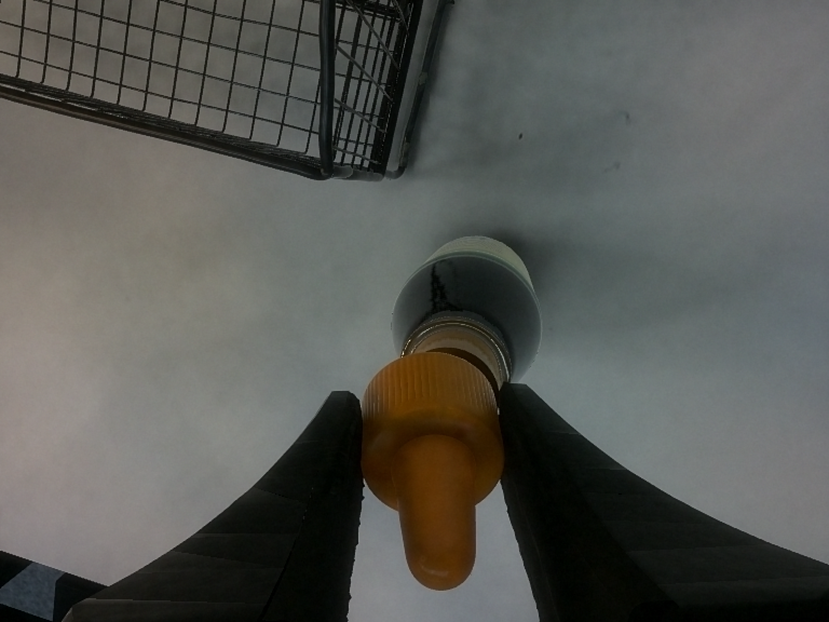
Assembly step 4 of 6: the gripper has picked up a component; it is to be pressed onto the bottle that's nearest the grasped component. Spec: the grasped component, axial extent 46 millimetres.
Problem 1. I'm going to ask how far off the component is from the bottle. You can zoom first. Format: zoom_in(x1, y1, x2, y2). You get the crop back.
zoom_in(320, 252, 690, 622)
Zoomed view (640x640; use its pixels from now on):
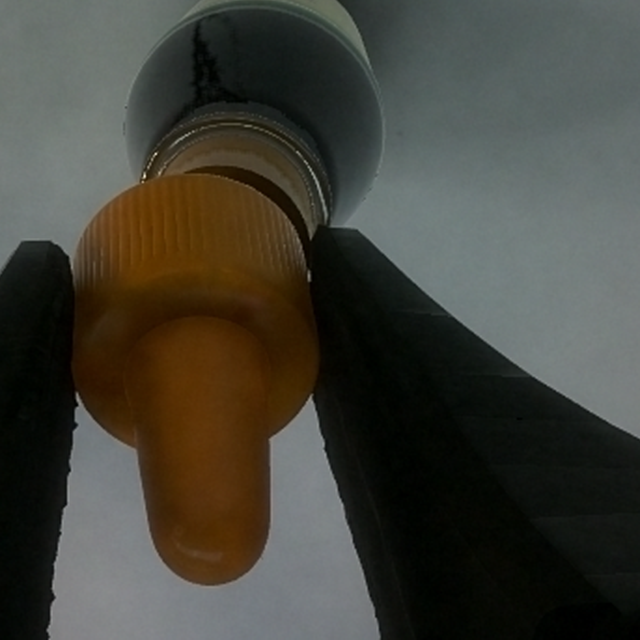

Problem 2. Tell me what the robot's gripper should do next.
Swing the component's rear end 13.1 degrees to the left and 10.2 degrees toward the viewer, pivoting on its leading end. Move the component 3.7 mm to the right. Then push it straight on.

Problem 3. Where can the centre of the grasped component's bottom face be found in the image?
(188, 270)

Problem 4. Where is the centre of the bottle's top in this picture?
(222, 249)

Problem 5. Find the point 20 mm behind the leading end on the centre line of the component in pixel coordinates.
(196, 372)

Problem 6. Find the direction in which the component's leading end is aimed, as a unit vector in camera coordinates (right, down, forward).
[-0.03, -0.43, 0.90]

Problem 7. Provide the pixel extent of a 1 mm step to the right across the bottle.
7.0

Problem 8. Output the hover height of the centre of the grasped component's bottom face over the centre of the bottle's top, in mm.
7.7 mm

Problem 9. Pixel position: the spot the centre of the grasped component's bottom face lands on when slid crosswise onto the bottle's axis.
(217, 270)

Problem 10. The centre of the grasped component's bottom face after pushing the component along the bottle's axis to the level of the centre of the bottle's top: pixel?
(194, 250)
